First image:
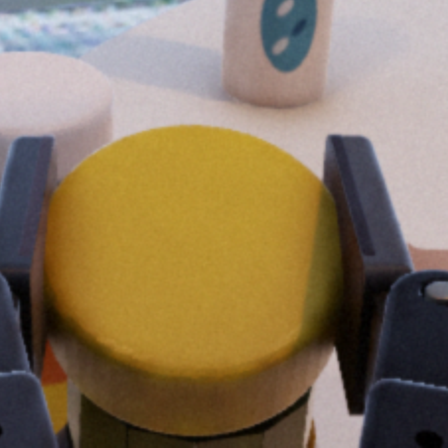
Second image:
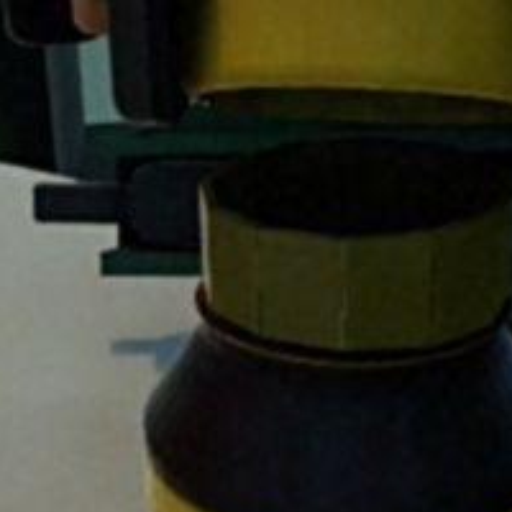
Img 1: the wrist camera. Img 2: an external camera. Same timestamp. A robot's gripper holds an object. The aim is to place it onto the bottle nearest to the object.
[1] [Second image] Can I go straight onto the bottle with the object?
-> Not yet. Tilt the object's rear end 2 deg left and 20 deg closer to the camera, pivoting on its leading end. Then slide it straight on.
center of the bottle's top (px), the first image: (192, 354)
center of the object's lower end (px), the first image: (190, 305)
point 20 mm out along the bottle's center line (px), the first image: (198, 237)
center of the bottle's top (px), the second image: (356, 182)
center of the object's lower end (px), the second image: (365, 109)
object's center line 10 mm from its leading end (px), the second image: (372, 13)
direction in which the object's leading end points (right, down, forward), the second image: [-0.05, 0.98, 0.20]
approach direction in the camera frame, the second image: [0.03, 0.86, 0.52]
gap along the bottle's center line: 8 mm
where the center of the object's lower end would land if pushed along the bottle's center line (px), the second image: (362, 183)
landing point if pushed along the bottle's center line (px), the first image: (188, 352)
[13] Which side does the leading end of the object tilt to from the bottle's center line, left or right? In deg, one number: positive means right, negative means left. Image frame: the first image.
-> 0
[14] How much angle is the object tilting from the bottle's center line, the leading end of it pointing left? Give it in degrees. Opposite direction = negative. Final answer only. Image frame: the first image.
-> 0
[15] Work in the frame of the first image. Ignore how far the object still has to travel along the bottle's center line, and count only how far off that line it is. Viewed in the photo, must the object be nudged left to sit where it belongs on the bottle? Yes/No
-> No
